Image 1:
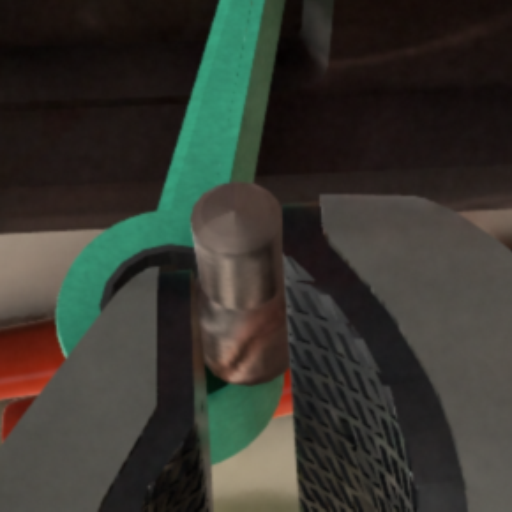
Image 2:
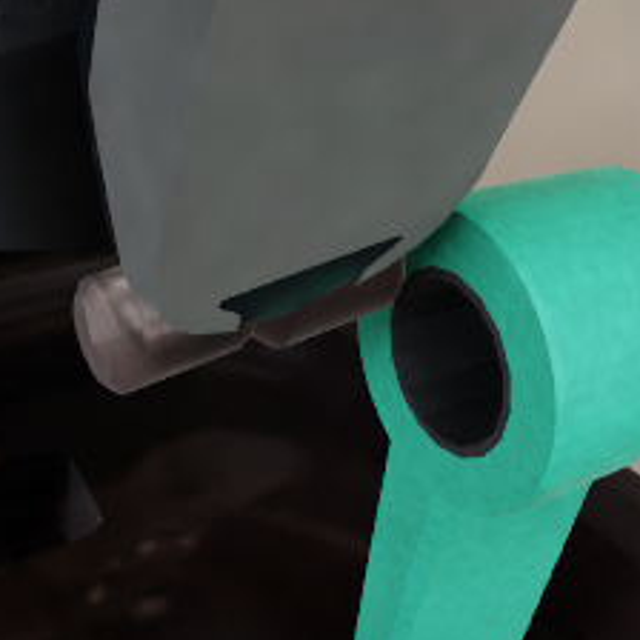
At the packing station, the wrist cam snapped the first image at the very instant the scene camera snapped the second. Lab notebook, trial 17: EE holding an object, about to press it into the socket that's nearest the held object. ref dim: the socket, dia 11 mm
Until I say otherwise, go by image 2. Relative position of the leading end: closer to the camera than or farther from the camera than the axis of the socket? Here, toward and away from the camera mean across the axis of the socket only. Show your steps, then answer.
Image 2: leading end at [374, 239], socket at [446, 363]
Image 1: leading end at [250, 348], socket at [167, 302]
Let g be the gap along the axis, d the offset away from image 2's camera, and s the offset downward in image 2
s ≈ -8.9 mm
In image 2 it looks 2.2 mm out along the axis: 0.83 g + 0.56 d + 0.04 s = 2.2
In image 1 it looks 6.3 mm across the axis (right is positive): 0.93 d - 0.37 s = 6.3
Solving: g = 0.9 mm, d = 3.2 mm
=> Farther
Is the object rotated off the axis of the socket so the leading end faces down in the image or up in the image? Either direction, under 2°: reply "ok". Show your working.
Leading end at [374, 239]
20 mm back along its center line: [95, 339]
If it were straight, that would be at [91, 308]
The difference has a component of 29.8 px down in the image
At about 17.57 px/mm, that's 29.8 / 17.57 = 1.7 mm
Its rear end leans asin(1.7 / 20) = 5° that way, so its leading end points up in the image
=> Up
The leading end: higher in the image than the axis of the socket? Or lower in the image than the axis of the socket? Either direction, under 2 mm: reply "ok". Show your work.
Leading end at [374, 239], socket at [446, 363]
Gap along the axis ≈ 0.8 mm
Pushed straight in, it lands at [385, 237]
Its miss has a component of 138.2 px up in the image
Scale that way ≈ 15.48 px/mm
Offset = 138.2 / 15.48 = 8.9 mm
=> Higher
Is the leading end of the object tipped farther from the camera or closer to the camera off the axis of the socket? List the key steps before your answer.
If it were straight, the object would be seen about 58° from end-on
It's seen about 60° from end-on
Its rear end leans 60 - 58 = 2° farther from the camera, so its leading end points closer to the camera
=> Closer
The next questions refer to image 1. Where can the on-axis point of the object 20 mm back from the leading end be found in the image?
[235, 212]
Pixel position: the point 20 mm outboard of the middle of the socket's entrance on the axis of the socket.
[140, 183]
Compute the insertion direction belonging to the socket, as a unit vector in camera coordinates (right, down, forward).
[-0.01, 0.55, 0.84]
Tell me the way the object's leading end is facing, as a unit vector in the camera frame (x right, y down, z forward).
[0.00, 0.63, 0.78]
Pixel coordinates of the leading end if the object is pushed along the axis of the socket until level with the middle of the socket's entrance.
[251, 352]
